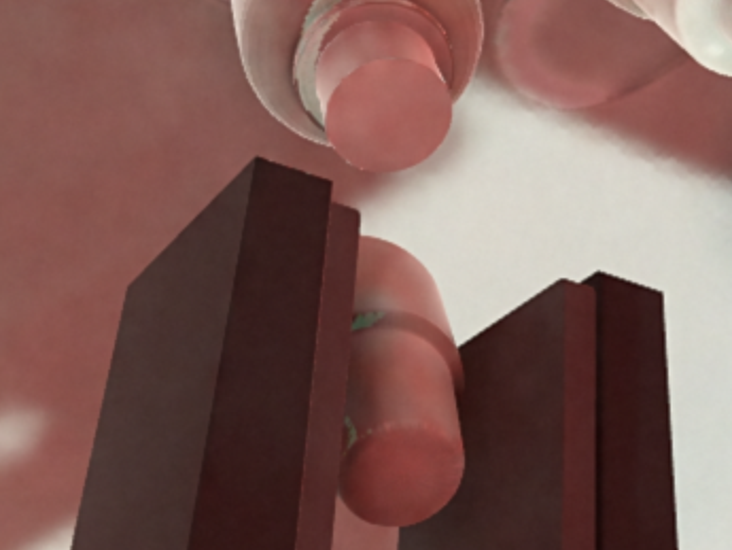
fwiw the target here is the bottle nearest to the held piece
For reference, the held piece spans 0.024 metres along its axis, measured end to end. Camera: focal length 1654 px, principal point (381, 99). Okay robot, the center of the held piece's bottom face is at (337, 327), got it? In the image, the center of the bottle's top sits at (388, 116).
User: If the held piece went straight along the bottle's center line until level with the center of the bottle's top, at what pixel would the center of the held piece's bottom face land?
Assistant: (299, 143)
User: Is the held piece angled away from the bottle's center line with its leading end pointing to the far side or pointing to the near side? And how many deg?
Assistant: 4 deg to the far side
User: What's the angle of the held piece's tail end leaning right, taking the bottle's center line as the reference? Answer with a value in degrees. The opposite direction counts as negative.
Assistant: +6
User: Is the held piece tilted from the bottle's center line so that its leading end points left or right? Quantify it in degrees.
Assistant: 6 deg left
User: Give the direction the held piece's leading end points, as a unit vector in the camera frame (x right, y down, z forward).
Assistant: [-0.24, -0.37, 0.90]
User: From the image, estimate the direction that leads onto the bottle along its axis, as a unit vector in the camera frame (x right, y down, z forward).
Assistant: [-0.14, -0.45, 0.88]
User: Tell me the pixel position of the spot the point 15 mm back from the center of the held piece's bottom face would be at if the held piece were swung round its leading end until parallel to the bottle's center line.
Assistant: (359, 430)
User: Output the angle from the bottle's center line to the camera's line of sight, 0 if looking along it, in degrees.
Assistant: 29
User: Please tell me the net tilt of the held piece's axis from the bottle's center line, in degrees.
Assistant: 7
